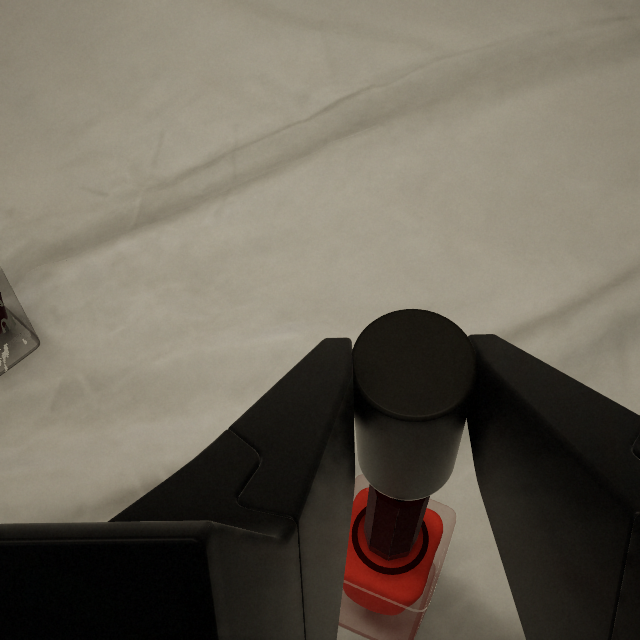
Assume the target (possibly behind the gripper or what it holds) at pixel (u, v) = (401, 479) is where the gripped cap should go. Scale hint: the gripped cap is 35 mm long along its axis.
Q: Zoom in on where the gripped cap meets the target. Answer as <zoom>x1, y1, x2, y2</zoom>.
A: <zoom>250, 260, 630, 640</zoom>
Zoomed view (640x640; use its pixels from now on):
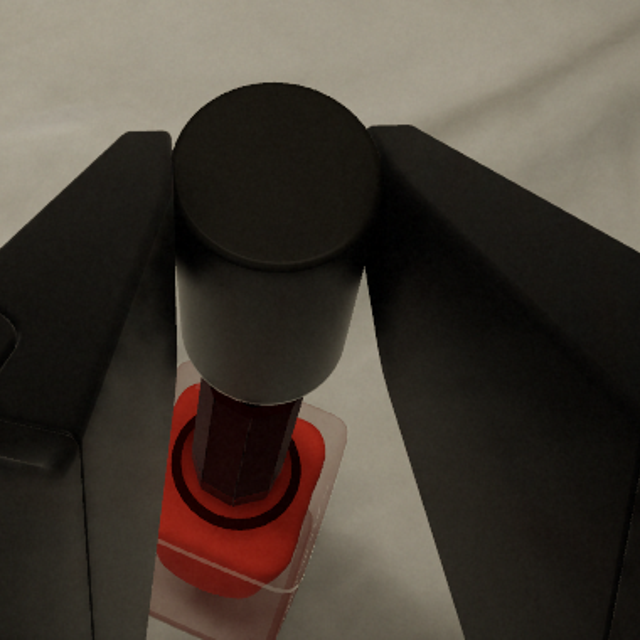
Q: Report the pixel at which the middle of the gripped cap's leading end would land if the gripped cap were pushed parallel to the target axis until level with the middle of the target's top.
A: (244, 414)
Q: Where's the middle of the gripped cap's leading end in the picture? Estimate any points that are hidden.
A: (263, 325)
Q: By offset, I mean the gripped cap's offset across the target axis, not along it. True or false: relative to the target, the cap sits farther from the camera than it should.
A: False
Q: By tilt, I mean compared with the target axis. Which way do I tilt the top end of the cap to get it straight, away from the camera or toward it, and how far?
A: Away from the camera, 7 degrees
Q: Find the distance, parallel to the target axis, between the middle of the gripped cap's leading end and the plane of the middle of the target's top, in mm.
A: 23.5 mm
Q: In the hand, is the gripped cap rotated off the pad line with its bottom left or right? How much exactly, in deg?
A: Right, 2°
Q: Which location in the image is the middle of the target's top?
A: (255, 369)
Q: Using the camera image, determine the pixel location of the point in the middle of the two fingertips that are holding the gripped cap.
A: (249, 185)
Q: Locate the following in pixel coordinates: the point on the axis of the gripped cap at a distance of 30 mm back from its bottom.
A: (273, 196)
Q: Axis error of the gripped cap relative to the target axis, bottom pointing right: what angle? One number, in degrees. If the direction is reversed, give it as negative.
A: 2
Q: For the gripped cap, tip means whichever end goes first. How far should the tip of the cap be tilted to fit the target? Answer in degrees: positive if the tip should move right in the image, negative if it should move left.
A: -2°
